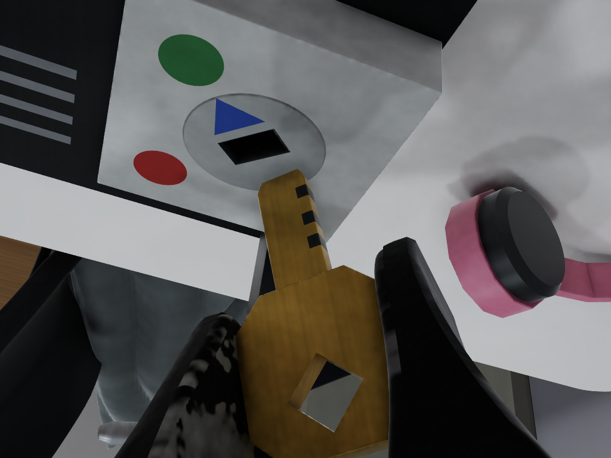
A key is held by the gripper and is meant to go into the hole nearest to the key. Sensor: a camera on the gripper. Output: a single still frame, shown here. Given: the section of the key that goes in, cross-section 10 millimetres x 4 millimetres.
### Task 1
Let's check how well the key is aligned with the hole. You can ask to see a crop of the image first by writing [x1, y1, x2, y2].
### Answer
[170, 50, 440, 320]
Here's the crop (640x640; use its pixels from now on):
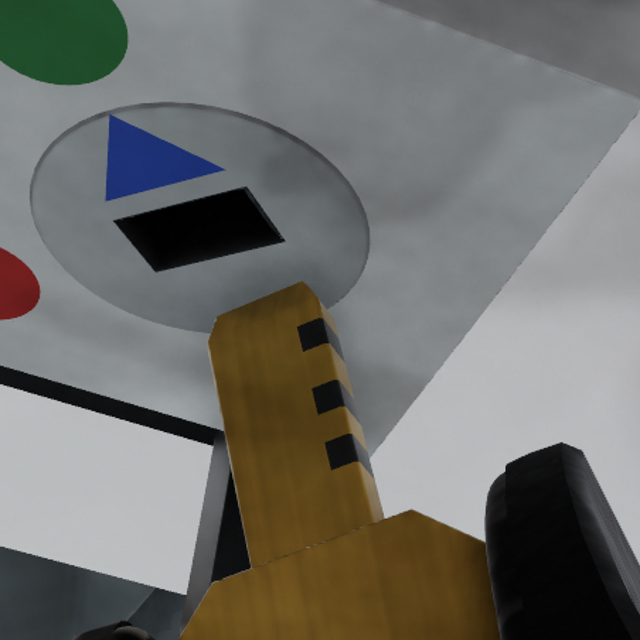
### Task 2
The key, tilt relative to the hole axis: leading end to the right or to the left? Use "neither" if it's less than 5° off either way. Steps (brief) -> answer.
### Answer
Leading end at (263, 302)
20 mm back along its center line: (311, 510)
If it were straight, that would be at (228, 509)
The difference has a component of 81.3 px to the right
At about 13.26 px/mm, that's 81.3 / 13.26 = 6.1 mm
Its back end leans asin(6.1 / 20) = 18° that way, so its leading end points to the left
=> left
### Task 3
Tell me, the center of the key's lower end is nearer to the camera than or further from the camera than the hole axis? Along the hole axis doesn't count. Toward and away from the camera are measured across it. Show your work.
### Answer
Leading end at (263, 302), hole at (199, 230)
Gap along the axis ≈ 9.4 mm
Pushed straight in, it lands at (278, 218)
Its miss has a component of 28.0 px nearer to the camera
Scale that way ≈ 7.57 px/mm
Offset = 28.0 / 7.57 = 3.7 mm
=> nearer
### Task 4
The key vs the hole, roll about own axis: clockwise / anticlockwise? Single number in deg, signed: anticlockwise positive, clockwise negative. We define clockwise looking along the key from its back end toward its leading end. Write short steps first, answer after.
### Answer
Across its leading end, its midline runs from (214, 322) to (313, 282)
Matched to the hole, that would run from (216, 324) to (312, 280)
So it's rolled about 4° clockwise
=> -4
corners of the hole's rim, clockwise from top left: (122, 223), (243, 192), (275, 238), (158, 266)
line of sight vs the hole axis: 50°
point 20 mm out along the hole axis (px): (160, 418)
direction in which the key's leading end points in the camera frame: [-0.20, -0.83, 0.52]
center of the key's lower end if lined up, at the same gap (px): (181, 314)
